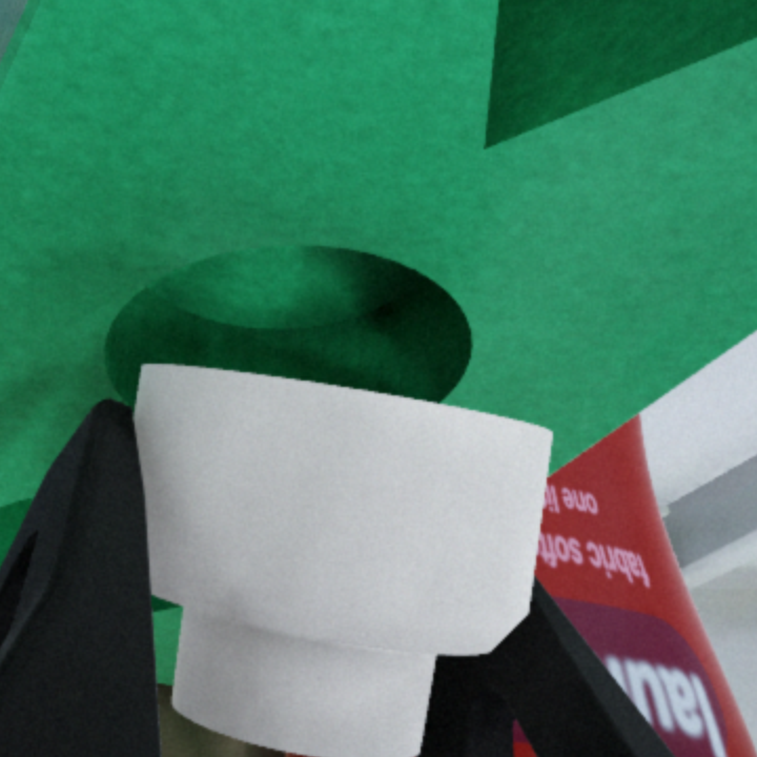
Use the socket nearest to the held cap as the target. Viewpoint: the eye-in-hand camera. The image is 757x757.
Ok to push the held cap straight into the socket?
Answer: Not yet. Swing the held cap's rear end 11° right and 27° towards the camera, pivoting on its leading end. Move the held cap 6.4 mm left and 13.7 mm away from the camera. Then guide it straight in.
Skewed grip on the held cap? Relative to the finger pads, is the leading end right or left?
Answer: left
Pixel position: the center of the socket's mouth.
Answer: [286, 360]
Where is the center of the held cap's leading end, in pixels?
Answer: [342, 398]
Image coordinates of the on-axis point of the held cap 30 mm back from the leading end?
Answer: [297, 688]
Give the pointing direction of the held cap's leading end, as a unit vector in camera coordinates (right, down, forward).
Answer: [0.17, -0.96, 0.24]
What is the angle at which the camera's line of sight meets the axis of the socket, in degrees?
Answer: 58°
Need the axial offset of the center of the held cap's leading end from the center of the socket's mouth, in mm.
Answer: 13.6 mm
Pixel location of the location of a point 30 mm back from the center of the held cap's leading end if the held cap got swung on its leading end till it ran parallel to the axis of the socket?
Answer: [355, 681]
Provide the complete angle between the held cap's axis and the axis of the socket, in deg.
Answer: 29°
